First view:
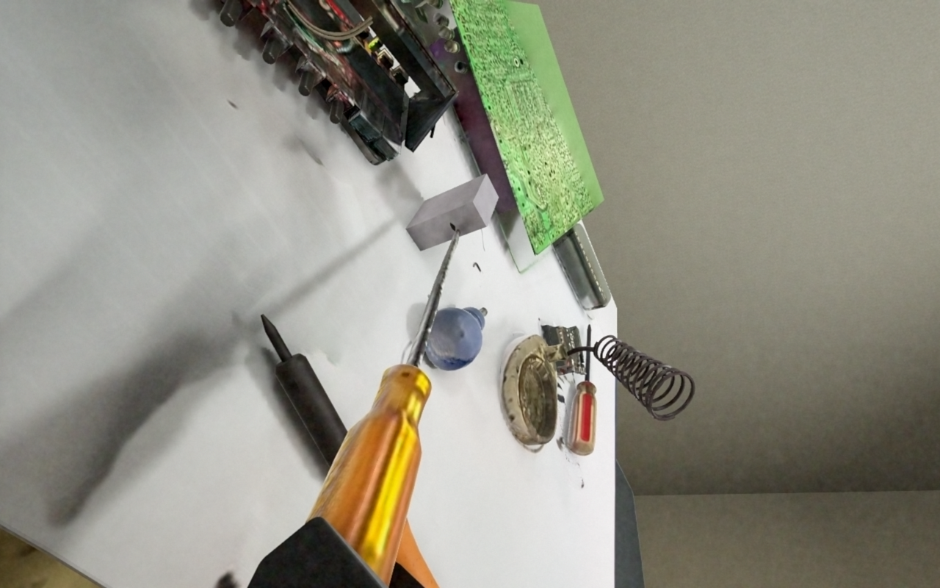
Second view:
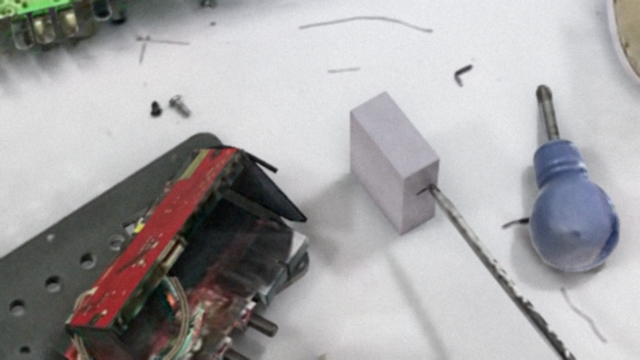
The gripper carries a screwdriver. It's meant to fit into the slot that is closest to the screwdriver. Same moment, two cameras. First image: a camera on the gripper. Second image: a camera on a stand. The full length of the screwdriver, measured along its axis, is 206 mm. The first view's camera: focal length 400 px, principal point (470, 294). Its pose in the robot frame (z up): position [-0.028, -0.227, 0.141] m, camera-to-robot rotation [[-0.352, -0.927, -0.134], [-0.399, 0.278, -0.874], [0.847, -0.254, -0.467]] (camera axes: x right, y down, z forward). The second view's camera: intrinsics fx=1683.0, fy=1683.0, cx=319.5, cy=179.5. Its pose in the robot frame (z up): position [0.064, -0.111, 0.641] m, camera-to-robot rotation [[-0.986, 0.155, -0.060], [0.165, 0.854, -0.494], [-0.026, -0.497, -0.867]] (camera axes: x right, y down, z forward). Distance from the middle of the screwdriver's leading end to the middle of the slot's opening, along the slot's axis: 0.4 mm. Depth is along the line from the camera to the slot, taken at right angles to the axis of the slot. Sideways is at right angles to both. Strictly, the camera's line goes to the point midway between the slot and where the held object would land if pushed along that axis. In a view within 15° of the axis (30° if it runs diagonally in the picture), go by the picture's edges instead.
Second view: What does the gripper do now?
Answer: Swing the screwdriver's back end 9° away from the viewer, pivoting on its leading end. Shift the screwdriver 3.9 mm to the left and 1.3 mm away from the viewer. Then slide it straight in.
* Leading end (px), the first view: (459, 230)
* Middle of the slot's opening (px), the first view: (453, 226)
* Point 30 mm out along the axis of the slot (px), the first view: (439, 254)
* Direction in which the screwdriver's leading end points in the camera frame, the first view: [0.13, -0.54, 0.83]
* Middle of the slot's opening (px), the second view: (422, 191)
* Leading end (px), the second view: (429, 184)
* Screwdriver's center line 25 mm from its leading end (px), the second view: (462, 226)
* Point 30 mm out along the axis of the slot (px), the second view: (464, 244)
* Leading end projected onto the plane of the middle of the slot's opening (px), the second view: (429, 184)
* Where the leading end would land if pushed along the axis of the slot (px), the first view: (459, 229)
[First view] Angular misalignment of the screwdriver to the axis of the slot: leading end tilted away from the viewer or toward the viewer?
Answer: Away
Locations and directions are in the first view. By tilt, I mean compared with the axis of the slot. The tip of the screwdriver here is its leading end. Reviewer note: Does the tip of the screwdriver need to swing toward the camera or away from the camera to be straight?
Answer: The tip needs to swing 9° toward the camera.
